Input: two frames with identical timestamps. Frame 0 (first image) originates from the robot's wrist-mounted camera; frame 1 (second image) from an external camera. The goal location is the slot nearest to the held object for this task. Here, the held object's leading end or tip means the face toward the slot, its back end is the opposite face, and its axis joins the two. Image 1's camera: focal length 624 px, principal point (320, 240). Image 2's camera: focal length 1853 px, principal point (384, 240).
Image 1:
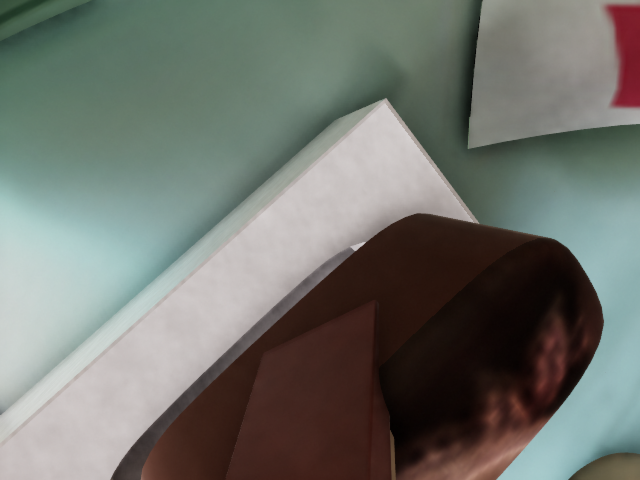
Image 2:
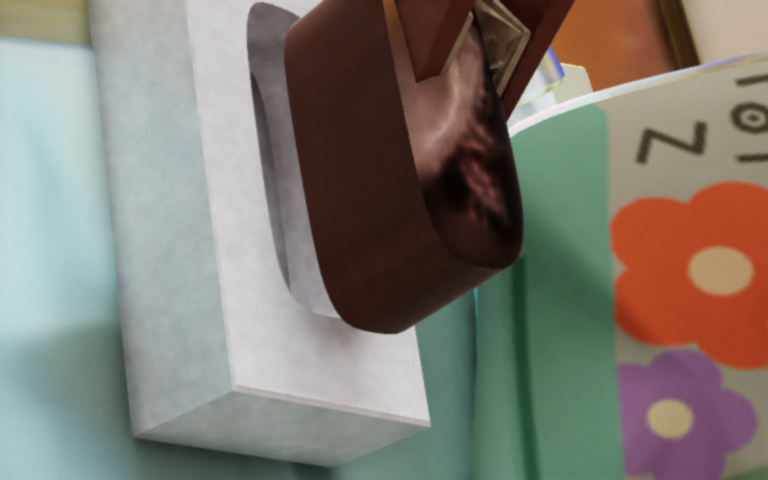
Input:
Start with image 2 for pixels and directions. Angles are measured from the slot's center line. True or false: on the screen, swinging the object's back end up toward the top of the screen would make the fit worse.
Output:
True
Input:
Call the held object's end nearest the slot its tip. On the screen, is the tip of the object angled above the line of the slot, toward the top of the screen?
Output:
No
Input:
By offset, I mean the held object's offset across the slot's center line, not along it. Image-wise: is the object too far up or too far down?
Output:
Too far down
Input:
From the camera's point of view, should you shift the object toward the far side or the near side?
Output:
The far side
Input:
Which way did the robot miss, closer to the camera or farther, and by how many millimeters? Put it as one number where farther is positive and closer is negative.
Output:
-3.4 mm
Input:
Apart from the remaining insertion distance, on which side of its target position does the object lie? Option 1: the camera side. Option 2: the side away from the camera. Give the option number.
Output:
1
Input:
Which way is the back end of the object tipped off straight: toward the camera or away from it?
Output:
The back end is tipped toward the camera.
